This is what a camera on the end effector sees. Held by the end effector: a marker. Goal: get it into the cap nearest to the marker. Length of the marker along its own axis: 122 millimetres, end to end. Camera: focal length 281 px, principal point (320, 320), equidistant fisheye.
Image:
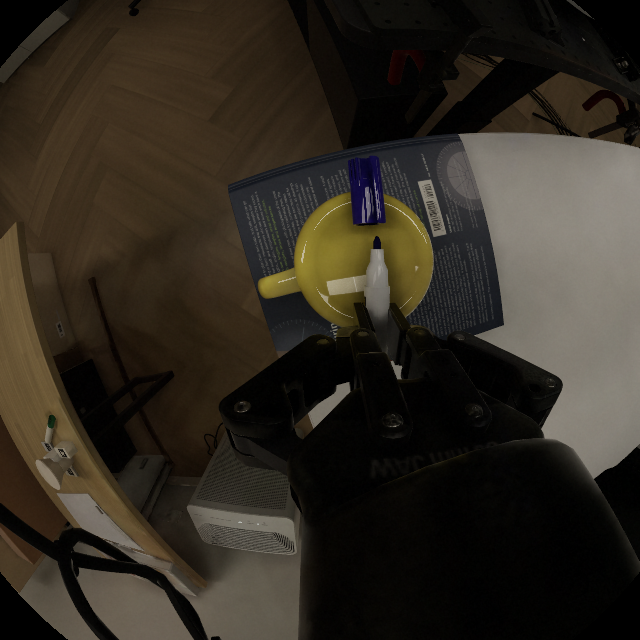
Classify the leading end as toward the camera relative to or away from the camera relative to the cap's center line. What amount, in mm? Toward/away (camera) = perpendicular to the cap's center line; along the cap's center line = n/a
Hard to tell from this view: probably between 14 mm toward and 13 mm away. A closer look or another angle would help.

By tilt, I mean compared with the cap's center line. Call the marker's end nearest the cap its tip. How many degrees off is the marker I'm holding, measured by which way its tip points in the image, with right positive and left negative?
3°

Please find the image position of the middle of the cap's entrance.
(366, 224)

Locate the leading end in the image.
(377, 235)

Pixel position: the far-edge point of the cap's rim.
(367, 225)

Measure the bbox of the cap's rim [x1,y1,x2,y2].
[355, 223, 378, 225]

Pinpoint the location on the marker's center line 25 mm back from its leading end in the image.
(377, 279)

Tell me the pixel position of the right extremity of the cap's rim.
(378, 223)

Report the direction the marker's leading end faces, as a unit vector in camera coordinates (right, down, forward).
[-0.02, -0.97, -0.25]

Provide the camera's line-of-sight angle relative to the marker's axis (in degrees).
87

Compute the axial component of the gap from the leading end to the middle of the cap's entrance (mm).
7

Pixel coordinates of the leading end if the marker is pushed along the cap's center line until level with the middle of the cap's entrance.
(376, 224)

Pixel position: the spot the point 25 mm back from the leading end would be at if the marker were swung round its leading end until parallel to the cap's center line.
(379, 279)
